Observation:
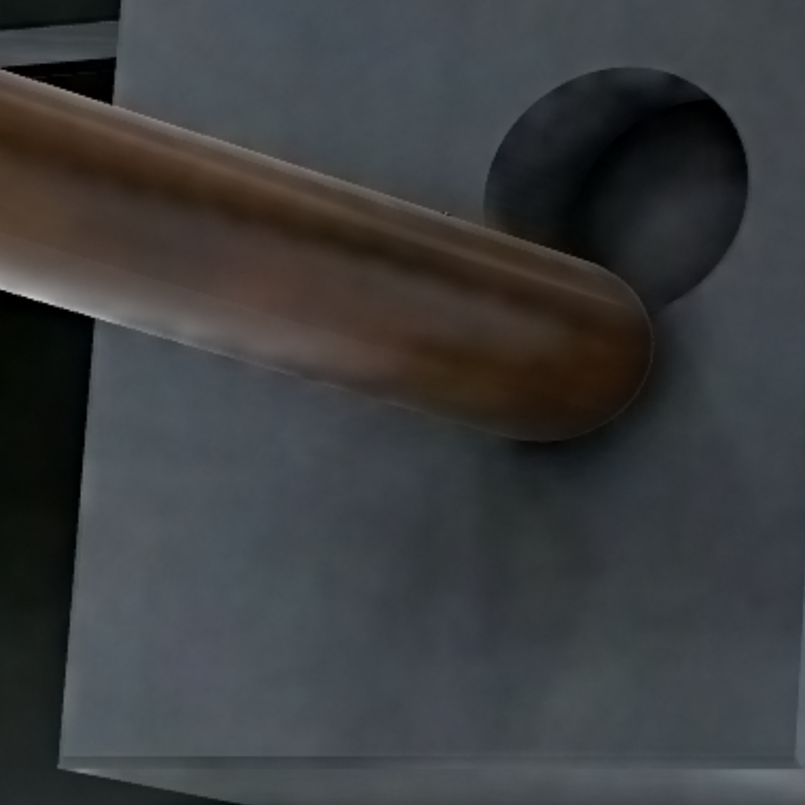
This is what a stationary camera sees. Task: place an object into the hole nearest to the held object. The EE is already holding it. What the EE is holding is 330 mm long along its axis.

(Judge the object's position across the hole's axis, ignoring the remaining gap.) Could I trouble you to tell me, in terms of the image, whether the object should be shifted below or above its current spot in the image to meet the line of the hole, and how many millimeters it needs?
Above, 11 mm
